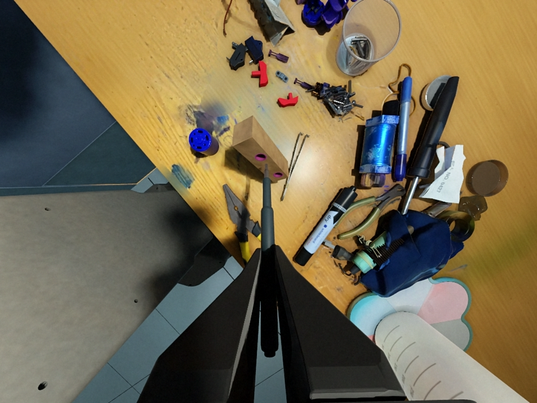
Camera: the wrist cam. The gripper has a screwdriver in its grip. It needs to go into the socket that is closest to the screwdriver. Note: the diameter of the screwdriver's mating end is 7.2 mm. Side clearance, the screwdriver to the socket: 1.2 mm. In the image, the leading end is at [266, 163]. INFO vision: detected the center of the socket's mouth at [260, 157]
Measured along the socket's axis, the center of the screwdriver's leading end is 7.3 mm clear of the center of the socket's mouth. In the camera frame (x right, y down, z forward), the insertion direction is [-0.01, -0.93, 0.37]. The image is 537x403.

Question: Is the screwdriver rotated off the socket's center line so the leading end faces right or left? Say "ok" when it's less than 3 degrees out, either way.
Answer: ok
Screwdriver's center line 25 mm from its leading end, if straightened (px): [266, 187]

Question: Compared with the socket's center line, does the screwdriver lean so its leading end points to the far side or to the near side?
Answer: Far side

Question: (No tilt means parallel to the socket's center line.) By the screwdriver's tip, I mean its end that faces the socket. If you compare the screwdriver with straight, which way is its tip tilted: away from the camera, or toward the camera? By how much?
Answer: Away from the camera, 4 degrees
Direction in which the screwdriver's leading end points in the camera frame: [-0.02, -0.90, 0.44]
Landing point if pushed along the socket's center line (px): [266, 157]
